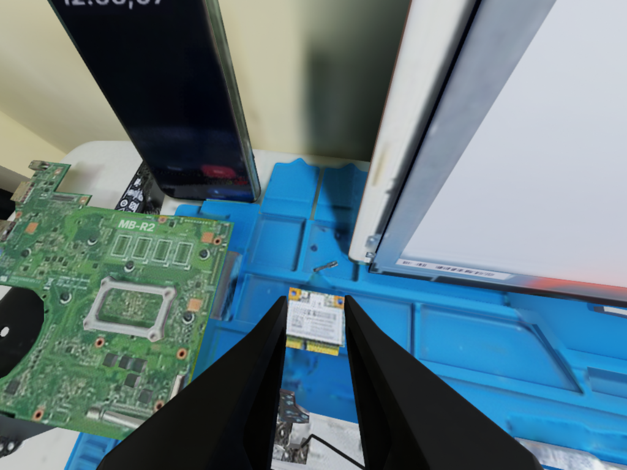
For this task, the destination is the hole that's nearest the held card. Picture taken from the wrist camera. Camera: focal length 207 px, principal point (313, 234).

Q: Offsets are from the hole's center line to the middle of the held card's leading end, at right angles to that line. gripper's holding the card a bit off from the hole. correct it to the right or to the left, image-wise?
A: to the right

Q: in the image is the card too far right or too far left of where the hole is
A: too far left

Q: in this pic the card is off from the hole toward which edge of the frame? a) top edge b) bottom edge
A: b
